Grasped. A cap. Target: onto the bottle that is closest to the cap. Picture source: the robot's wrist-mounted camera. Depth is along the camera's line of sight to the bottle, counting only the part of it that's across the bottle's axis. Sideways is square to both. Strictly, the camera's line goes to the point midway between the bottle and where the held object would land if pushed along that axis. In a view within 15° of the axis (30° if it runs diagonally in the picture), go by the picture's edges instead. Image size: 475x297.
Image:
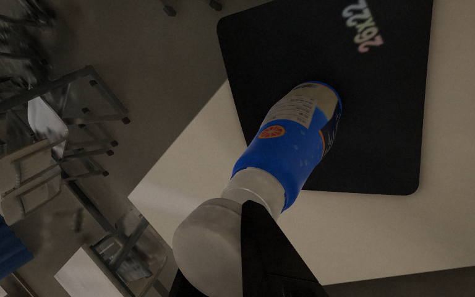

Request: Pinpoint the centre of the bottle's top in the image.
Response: (245, 210)
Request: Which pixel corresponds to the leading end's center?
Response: (229, 234)
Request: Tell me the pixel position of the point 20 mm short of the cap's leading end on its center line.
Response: (207, 263)
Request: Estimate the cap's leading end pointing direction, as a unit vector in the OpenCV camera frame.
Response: [0.42, -0.28, 0.86]
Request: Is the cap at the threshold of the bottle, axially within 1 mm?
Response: no
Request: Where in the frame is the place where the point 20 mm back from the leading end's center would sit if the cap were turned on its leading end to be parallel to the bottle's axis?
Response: (207, 268)
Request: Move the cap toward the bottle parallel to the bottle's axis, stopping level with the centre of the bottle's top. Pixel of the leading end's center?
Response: (243, 213)
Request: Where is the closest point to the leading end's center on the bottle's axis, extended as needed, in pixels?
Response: (231, 231)
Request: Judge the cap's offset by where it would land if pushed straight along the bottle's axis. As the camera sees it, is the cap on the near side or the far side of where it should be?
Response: the far side
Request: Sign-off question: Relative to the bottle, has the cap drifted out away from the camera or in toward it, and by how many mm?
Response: Out away from the camera, 2.6 mm
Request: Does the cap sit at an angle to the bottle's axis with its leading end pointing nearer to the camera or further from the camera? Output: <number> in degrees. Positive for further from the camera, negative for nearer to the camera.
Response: +9.1
